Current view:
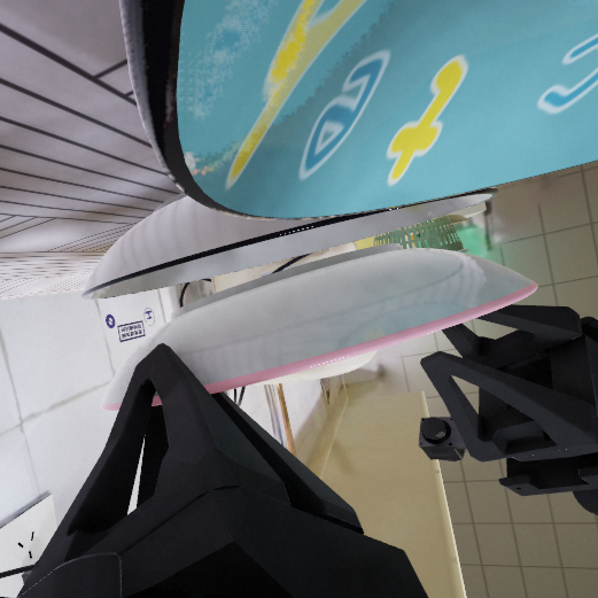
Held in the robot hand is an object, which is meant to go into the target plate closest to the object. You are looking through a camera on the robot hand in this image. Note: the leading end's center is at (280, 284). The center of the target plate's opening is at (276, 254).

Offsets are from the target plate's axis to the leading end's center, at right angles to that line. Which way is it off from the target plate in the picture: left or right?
Left
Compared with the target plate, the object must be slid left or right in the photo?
Right
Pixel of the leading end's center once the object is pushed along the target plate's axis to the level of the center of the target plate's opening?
(274, 253)
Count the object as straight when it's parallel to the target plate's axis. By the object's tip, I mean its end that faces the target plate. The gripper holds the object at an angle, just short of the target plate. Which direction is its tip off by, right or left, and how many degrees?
Left, 4 degrees
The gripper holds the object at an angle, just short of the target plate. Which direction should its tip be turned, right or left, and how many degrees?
Right, 4 degrees
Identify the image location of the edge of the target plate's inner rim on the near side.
(272, 237)
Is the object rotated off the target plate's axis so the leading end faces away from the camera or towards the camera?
Away
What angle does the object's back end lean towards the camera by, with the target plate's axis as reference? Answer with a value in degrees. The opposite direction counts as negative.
6
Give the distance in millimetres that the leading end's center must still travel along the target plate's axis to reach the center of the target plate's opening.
15.4 mm
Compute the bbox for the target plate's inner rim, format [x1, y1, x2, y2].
[88, 194, 490, 297]
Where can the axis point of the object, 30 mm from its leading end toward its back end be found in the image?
(298, 341)
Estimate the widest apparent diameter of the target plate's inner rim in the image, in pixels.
414 px
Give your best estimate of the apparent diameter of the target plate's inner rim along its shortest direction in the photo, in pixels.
24 px
